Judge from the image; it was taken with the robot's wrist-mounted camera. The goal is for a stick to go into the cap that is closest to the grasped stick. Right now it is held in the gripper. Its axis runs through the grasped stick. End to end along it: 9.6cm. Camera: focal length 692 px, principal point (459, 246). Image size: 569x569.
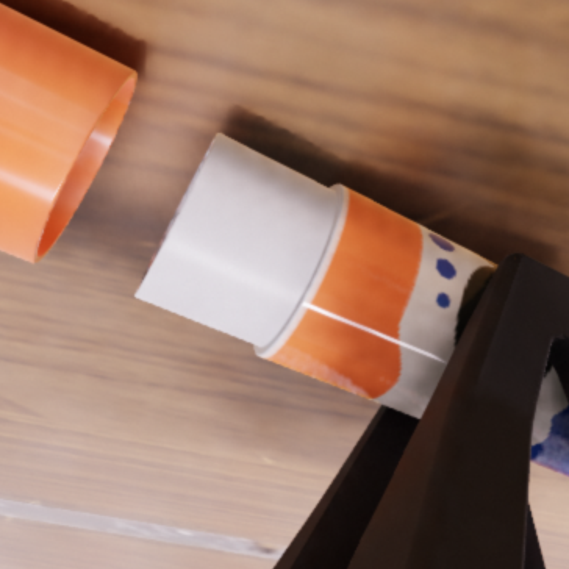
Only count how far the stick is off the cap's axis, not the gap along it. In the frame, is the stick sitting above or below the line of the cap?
Below
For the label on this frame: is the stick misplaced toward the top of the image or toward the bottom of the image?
Bottom
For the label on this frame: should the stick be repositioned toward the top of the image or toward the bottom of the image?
Top
